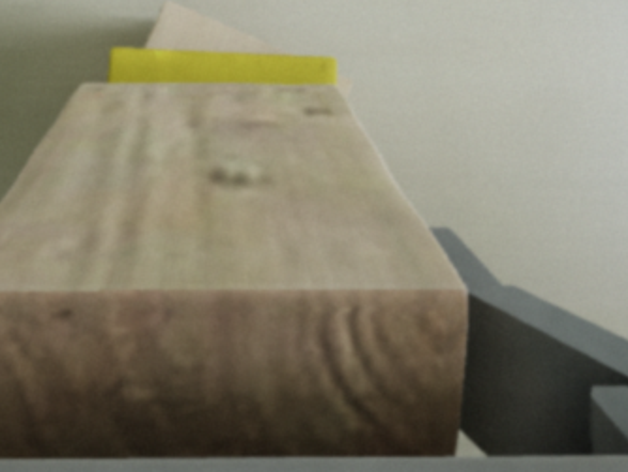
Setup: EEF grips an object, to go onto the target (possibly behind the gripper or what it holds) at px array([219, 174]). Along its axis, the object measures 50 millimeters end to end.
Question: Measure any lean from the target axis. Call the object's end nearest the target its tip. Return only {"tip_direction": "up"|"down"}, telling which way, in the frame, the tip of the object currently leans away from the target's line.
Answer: {"tip_direction": "up"}

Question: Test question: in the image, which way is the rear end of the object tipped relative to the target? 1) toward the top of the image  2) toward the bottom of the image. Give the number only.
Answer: 2

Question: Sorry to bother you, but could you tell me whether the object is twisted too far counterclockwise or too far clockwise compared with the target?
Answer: Counterclockwise

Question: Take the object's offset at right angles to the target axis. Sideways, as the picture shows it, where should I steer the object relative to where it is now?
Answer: Further right

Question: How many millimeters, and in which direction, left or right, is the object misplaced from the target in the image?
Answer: 2.7 mm, left

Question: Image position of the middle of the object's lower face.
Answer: (208, 200)

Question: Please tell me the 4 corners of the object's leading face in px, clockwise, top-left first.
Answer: (81, 80), (335, 81), (326, 311), (87, 312)

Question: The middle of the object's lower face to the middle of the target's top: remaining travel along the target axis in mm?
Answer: Unclear from nearly end-on: roughly 10 to 24 mm. A look from the side would help.

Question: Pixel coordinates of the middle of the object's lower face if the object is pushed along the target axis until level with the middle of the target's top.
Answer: (208, 178)
